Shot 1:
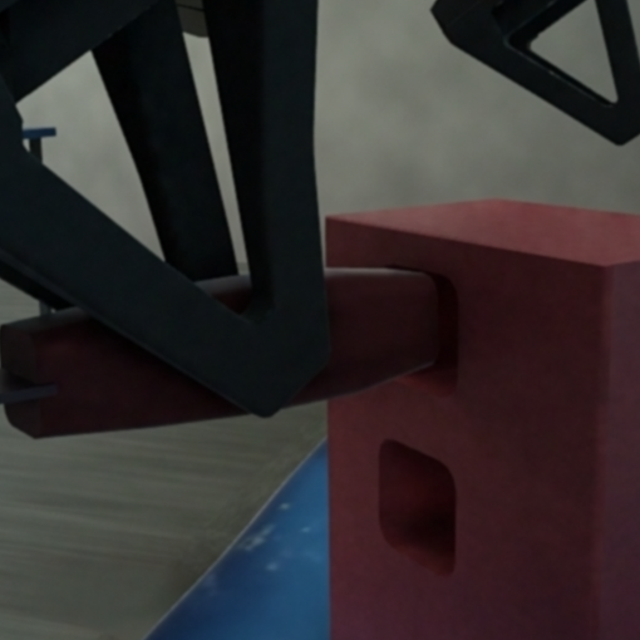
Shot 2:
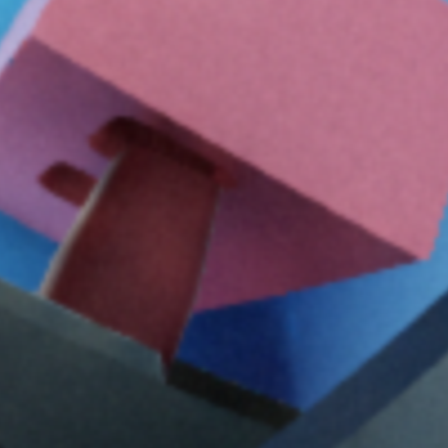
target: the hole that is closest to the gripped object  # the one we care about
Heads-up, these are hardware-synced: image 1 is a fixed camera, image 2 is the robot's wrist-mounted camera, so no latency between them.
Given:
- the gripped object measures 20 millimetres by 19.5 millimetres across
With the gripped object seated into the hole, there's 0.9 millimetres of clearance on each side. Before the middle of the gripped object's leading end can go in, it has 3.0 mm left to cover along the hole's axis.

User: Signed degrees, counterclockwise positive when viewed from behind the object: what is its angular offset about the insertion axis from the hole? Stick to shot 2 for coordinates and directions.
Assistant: +4
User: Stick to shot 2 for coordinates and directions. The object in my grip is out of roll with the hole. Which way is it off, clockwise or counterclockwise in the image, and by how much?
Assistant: Counterclockwise, by 4°.
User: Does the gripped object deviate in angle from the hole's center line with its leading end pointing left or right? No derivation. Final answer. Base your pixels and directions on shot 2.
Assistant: left
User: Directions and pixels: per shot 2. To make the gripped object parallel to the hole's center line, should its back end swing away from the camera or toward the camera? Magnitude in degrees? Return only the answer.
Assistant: 0°
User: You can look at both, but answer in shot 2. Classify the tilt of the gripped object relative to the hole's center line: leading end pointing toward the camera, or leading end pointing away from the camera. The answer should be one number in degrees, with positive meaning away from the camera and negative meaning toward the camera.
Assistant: 0
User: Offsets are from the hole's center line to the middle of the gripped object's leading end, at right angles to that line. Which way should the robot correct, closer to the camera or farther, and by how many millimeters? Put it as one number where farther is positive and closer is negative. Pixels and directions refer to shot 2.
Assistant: +2.6 mm
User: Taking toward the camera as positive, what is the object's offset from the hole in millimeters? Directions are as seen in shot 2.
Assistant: 2.6 mm
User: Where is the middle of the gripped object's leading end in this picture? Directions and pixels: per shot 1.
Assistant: [405, 316]
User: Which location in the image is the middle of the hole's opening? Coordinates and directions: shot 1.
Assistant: [416, 329]
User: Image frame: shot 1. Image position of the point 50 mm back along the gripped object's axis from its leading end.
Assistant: [143, 359]
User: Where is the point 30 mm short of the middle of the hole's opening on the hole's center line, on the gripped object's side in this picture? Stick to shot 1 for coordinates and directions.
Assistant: [267, 354]
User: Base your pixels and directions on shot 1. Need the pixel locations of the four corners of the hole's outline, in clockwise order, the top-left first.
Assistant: [378, 260], [458, 278], [457, 404], [378, 374]
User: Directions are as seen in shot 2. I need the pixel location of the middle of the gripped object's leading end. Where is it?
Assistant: [164, 177]
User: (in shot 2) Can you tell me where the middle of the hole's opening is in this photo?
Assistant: [159, 162]
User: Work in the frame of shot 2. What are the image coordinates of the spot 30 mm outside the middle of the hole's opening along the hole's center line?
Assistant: [78, 331]
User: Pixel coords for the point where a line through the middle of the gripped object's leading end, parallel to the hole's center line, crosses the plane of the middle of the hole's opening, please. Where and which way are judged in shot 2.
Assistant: [171, 160]
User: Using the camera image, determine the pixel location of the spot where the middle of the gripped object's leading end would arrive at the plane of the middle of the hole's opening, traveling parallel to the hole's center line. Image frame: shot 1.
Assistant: [419, 313]
